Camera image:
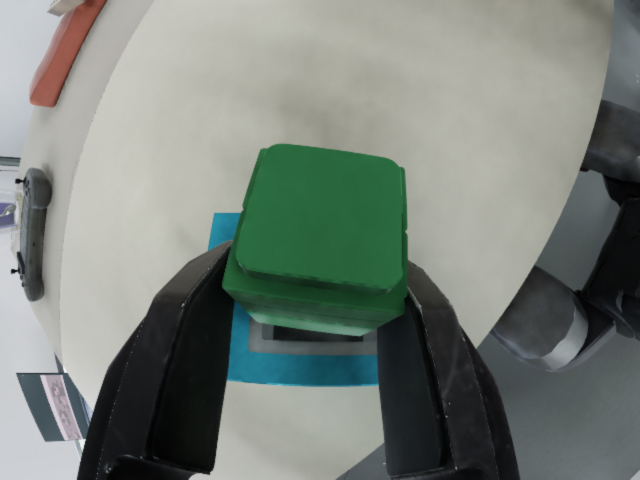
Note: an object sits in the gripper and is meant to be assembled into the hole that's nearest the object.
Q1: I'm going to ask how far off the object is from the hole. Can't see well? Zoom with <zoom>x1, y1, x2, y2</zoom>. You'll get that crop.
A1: <zoom>220, 160, 480, 420</zoom>
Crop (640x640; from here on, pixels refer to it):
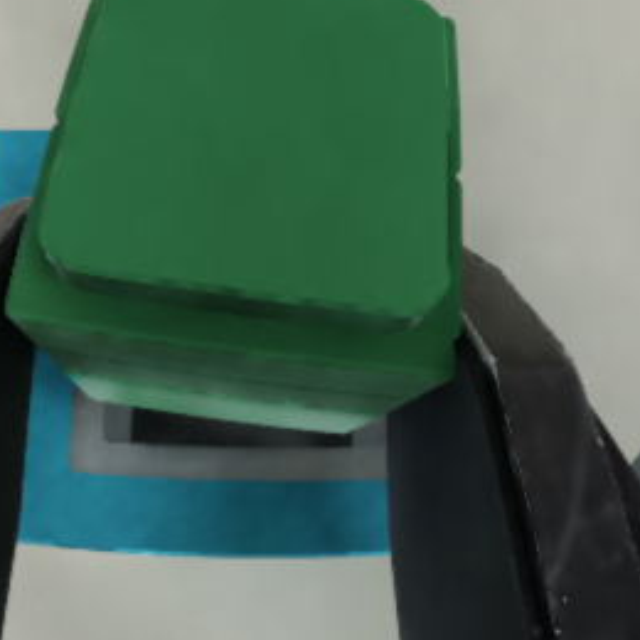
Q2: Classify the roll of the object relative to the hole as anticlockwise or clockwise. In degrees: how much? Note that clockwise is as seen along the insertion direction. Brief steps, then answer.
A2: Across its leading end, its midline runs from (111, 276) to (359, 310)
Matched to the hole, that would run from (109, 289) to (360, 297)
So it's rolled about 6° clockwise
So: 6 degrees clockwise
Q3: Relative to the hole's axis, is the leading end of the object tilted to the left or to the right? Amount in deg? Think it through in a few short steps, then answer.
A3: Leading end at (235, 294)
30 mm back along its center line: (250, 192)
If it were straight, that would be at (236, 205)
The difference has a component of 14.1 px to the right
At about 11.79 px/mm, that's 14.1 / 11.79 = 1.2 mm
Its back end leans asin(1.2 / 30) = 2° that way, so its leading end points to the left
So: 2 degrees left
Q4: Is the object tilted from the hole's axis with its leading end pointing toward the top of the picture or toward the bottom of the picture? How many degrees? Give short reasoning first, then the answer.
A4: Leading end at (235, 294)
30 mm back along its center line: (250, 192)
If it were straight, that would be at (236, 205)
The difference has a component of 12.9 px toward the top of the picture
At about 10.9 px/mm, that's 12.9 / 10.9 = 1.2 mm
Its back end leans asin(1.2 / 30) = 2° that way, so its leading end points toward the bottom of the picture
So: 2 degrees down
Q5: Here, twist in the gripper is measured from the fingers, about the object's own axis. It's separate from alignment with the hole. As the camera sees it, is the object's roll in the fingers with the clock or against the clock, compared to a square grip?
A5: with the clock
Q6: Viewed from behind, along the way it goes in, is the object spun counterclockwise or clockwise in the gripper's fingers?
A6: clockwise
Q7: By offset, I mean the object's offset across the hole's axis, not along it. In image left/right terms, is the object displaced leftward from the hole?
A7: Yes
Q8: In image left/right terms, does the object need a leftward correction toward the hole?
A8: No
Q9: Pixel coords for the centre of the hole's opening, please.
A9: (246, 310)
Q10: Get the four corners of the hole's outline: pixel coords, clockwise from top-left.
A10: (120, 182), (375, 187), (385, 446), (101, 441)
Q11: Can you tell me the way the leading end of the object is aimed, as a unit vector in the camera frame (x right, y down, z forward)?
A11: [-0.06, 0.42, 0.91]
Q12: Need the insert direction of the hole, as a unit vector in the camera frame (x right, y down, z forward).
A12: [-0.02, 0.38, 0.92]
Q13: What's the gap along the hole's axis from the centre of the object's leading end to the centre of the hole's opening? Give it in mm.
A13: Unclear from nearly end-on: about 2 to 13 mm. A look from the side would settle it.
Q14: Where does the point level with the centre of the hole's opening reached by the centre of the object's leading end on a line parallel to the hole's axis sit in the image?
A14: (235, 309)
